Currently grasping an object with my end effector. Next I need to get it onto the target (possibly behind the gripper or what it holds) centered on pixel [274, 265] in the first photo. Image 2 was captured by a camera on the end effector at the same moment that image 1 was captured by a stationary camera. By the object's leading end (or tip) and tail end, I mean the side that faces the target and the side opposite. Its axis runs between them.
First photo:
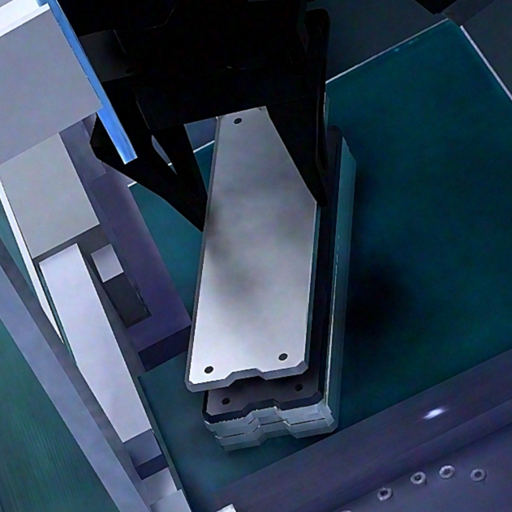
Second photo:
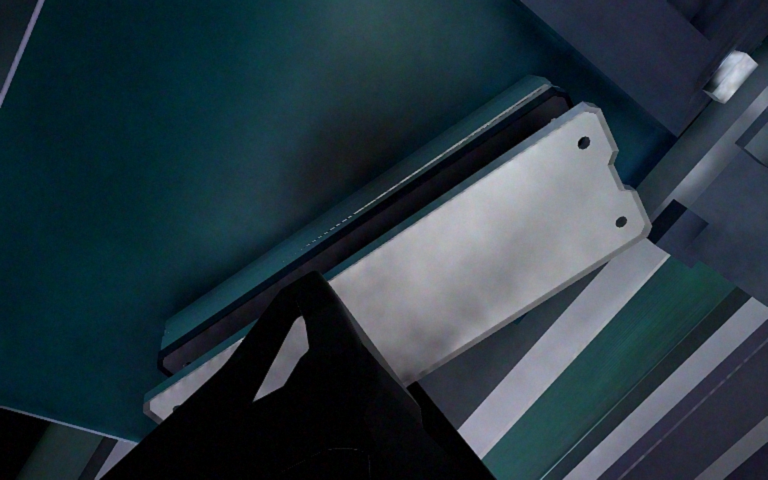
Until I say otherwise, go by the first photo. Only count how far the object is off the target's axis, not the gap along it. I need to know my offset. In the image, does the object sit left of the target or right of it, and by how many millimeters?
Right of it, 0.6 mm

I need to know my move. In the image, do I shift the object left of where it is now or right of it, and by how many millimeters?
Left of it, 0.6 mm
